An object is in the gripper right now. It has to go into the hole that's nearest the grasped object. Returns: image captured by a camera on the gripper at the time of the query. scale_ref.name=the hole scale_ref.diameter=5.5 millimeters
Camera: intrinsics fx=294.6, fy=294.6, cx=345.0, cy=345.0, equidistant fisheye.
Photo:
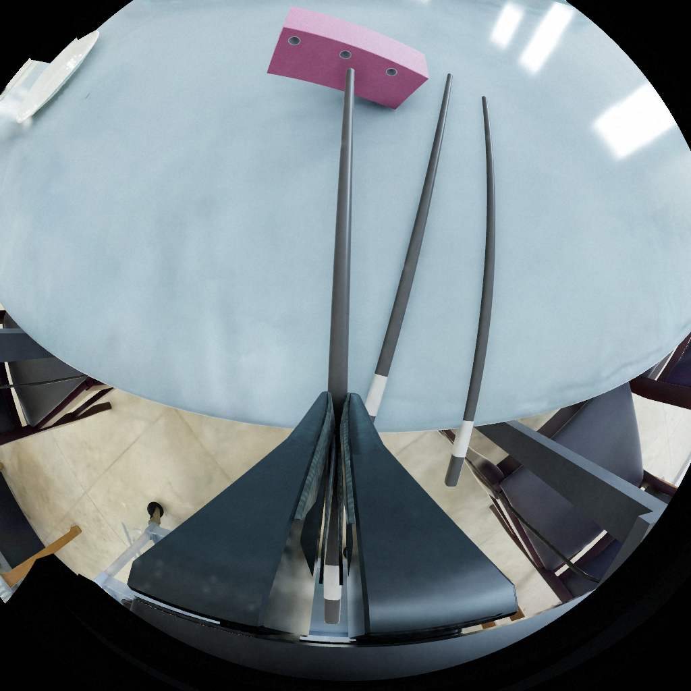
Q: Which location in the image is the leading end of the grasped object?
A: [350, 70]
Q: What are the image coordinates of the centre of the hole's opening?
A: [345, 54]
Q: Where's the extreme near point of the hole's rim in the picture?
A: [345, 51]
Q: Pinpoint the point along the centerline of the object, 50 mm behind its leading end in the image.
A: [347, 129]
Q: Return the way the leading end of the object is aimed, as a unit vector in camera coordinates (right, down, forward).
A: [0.03, -1.00, 0.03]
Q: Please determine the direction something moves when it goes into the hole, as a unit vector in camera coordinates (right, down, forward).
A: [0.03, -1.00, -0.04]
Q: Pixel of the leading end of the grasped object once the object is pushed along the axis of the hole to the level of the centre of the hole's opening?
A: [350, 58]
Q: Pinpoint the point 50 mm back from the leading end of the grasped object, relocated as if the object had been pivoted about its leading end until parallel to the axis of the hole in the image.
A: [347, 134]
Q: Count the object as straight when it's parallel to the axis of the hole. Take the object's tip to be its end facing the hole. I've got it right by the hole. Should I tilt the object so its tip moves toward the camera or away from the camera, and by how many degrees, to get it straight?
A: Tip toward the camera, 4°
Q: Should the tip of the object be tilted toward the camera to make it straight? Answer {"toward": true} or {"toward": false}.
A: {"toward": true}
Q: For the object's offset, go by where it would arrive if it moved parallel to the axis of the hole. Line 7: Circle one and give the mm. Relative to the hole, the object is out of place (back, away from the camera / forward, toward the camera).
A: Back, away from the camera, 3 mm
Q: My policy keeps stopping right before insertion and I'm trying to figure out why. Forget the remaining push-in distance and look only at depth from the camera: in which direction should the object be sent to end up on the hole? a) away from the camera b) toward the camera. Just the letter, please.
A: b
